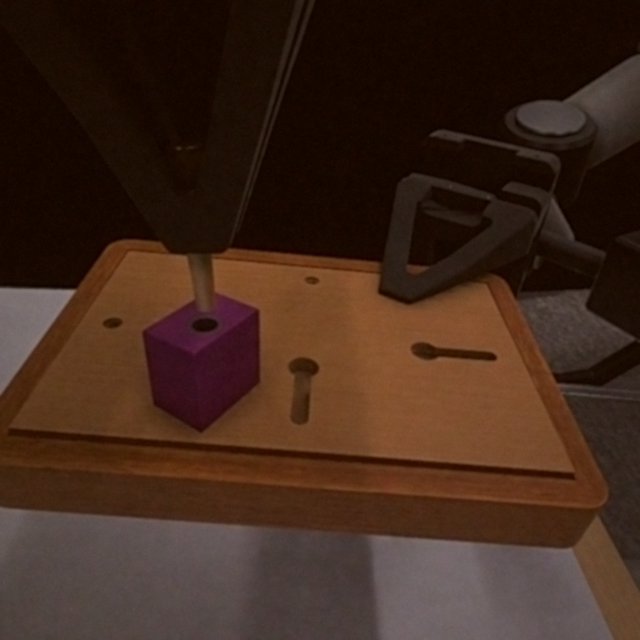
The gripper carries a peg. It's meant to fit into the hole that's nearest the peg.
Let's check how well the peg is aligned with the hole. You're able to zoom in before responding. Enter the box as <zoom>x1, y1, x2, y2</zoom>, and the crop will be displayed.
<zoom>120, 230, 250, 360</zoom>
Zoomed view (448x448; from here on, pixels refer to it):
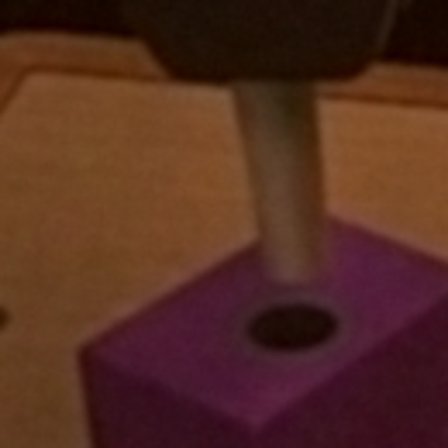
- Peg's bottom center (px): (298, 266)
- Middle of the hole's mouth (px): (292, 327)
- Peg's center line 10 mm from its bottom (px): (281, 143)
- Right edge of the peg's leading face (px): (332, 262)
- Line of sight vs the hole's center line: 57°
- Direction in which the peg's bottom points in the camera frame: [0.02, 0.88, 0.48]
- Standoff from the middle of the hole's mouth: 5 mm
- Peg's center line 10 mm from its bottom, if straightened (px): (289, 148)
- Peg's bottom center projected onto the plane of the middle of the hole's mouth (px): (302, 327)
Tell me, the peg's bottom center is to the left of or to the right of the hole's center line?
Right
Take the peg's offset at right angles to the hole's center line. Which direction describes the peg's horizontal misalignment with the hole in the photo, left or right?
Right
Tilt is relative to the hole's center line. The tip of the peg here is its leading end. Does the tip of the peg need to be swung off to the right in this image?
No.
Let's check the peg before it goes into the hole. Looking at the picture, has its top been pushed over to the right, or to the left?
Left
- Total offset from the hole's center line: 1 mm
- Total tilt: 6°
